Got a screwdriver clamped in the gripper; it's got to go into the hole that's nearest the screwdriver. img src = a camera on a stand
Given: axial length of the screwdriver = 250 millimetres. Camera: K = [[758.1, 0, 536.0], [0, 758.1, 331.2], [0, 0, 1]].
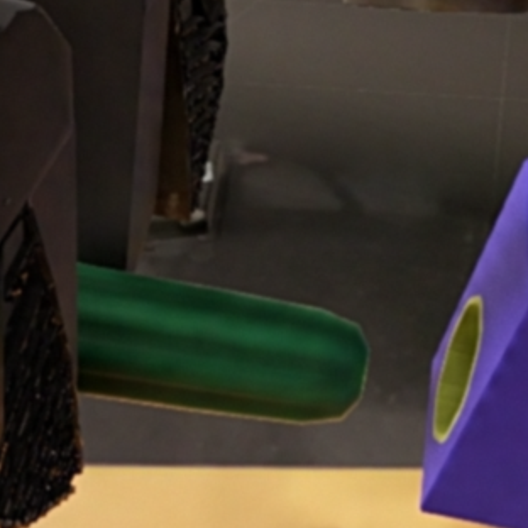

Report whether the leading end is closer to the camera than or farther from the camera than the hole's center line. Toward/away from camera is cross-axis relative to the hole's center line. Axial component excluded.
farther
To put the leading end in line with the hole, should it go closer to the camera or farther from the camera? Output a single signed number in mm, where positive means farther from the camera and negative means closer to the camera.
-5.1
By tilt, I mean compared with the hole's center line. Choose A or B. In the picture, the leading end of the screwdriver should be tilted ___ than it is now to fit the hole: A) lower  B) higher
A
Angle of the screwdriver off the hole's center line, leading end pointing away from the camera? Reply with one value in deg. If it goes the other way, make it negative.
-6
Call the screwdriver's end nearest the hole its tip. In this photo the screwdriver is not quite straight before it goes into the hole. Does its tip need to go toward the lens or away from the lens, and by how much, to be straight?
Away from the lens, 6°
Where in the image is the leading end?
[365, 374]
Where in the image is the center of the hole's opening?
[456, 368]
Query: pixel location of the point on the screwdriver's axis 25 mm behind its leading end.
[233, 353]
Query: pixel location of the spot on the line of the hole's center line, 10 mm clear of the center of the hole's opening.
[407, 355]
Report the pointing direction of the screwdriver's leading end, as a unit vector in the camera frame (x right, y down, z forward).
[0.97, 0.17, 0.19]
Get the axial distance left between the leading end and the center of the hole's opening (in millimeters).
16.3
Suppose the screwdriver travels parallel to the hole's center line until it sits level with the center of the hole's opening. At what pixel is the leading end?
[444, 394]
